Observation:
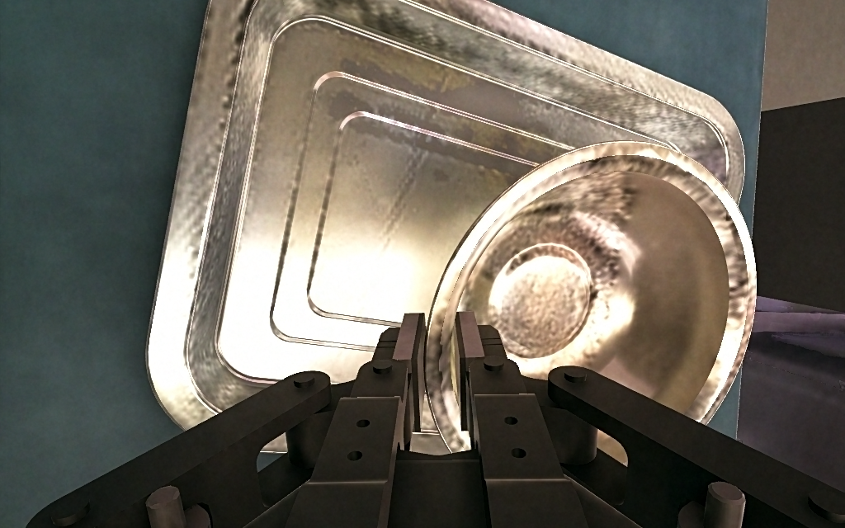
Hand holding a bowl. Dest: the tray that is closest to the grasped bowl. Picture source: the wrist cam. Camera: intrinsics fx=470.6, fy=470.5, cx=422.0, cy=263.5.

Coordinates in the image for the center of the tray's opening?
[506, 250]

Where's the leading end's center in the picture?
[541, 301]

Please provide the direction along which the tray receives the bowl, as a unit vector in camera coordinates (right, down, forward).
[-0.33, -0.13, 0.93]

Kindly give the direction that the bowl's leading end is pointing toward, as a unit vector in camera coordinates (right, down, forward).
[-0.29, -0.22, 0.93]

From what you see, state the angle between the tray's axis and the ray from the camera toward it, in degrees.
30

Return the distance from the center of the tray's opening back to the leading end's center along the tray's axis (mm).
3.5

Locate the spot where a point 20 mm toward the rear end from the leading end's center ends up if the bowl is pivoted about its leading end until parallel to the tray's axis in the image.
[571, 312]

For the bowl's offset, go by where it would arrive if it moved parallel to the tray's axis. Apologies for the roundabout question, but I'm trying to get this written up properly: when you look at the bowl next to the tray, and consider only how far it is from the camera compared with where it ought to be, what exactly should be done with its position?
Move it closer to the camera

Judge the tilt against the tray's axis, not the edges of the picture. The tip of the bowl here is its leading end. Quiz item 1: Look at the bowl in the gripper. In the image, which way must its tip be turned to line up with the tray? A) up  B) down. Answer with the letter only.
B

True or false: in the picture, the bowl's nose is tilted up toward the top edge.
True

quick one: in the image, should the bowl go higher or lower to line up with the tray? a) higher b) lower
a

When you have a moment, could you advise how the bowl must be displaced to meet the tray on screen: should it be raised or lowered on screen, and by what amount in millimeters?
Raised, 16.7 mm
